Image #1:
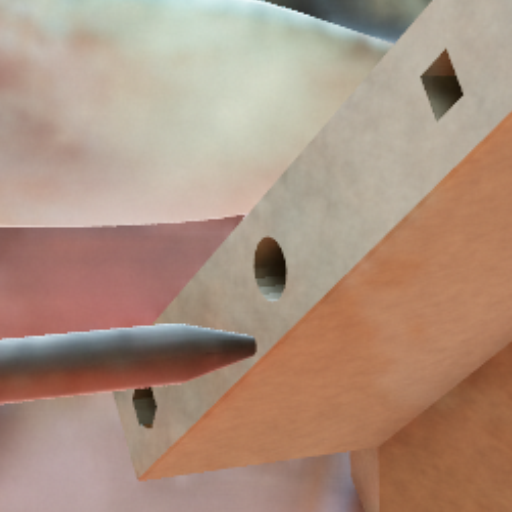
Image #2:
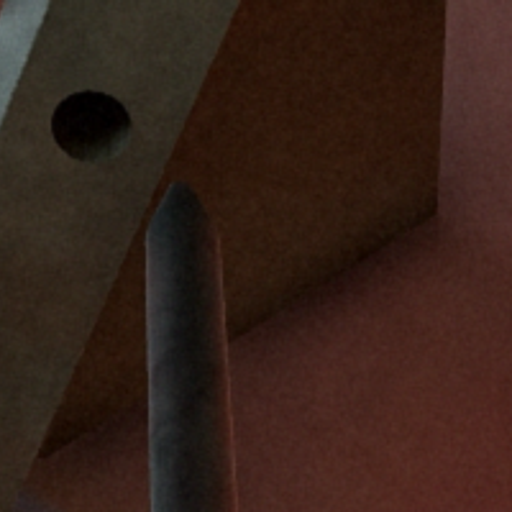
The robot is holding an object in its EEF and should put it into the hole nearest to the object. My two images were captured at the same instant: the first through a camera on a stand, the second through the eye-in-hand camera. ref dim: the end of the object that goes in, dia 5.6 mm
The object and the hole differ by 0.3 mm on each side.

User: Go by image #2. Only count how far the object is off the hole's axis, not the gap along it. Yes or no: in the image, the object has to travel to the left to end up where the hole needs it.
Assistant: Yes
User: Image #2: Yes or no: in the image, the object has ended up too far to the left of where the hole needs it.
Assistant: No
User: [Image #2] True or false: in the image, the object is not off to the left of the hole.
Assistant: True
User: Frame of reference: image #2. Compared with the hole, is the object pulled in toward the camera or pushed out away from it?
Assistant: Pushed out
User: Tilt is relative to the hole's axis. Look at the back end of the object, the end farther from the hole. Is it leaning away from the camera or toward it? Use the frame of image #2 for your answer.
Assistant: Toward it
